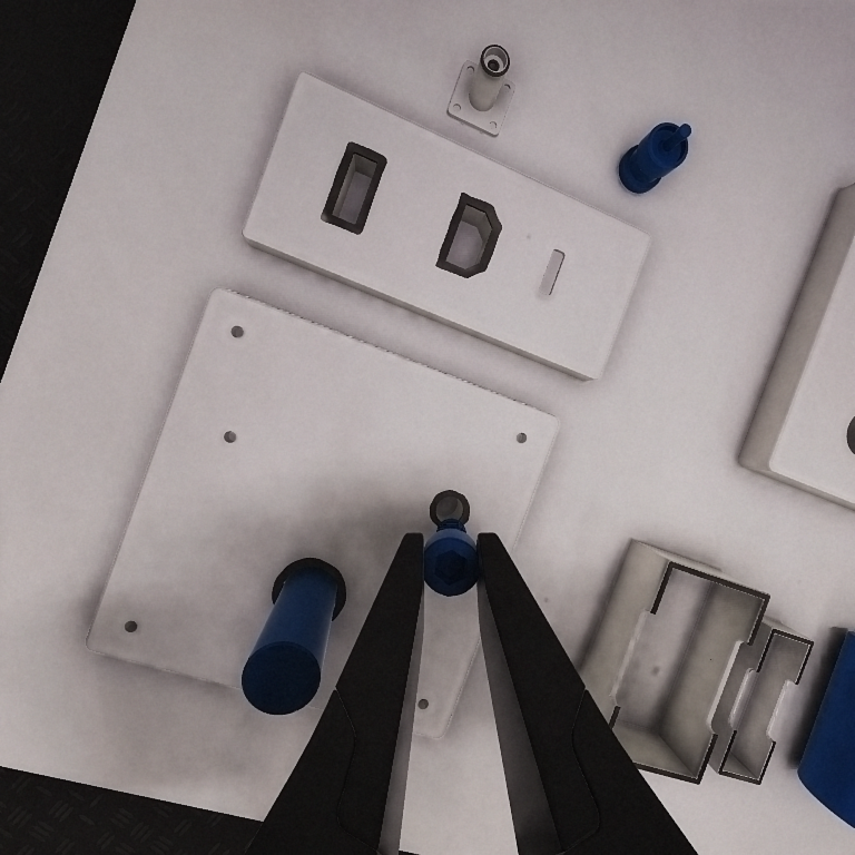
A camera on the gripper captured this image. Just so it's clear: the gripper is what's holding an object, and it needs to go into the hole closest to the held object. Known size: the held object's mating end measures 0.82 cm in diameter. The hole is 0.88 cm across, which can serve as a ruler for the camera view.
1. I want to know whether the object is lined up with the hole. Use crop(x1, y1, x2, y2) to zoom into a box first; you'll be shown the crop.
crop(390, 470, 510, 590)
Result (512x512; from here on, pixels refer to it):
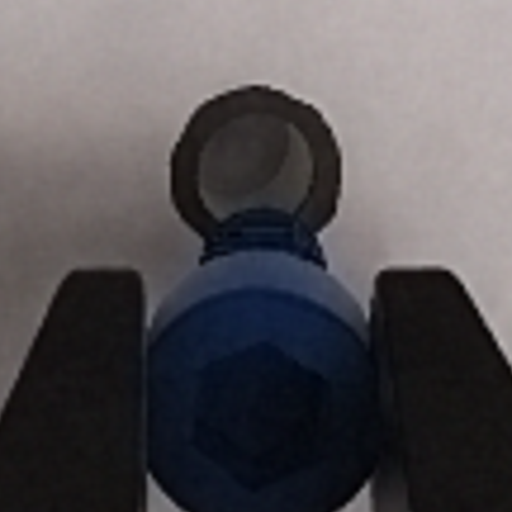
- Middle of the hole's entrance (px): [256, 173]
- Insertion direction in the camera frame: [-0.13, -0.06, 0.99]
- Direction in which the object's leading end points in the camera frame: [0.06, -0.02, 1.00]
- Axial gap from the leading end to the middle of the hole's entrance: 13 mm
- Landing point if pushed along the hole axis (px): [230, 213]
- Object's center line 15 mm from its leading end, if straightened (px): [310, 345]
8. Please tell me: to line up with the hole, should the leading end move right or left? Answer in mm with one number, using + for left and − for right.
-2
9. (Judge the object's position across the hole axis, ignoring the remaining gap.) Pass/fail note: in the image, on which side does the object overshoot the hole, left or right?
Left
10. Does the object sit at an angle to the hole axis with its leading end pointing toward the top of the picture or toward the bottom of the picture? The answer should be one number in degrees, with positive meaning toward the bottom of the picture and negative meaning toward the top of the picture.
2
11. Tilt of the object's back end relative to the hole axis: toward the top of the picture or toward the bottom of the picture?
Up
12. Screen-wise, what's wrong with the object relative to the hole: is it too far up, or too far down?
It's too far down on the screen.
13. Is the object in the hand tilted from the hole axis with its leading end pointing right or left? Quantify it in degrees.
11 degrees right
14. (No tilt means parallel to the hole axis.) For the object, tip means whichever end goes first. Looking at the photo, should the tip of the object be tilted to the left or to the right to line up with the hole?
To the left.
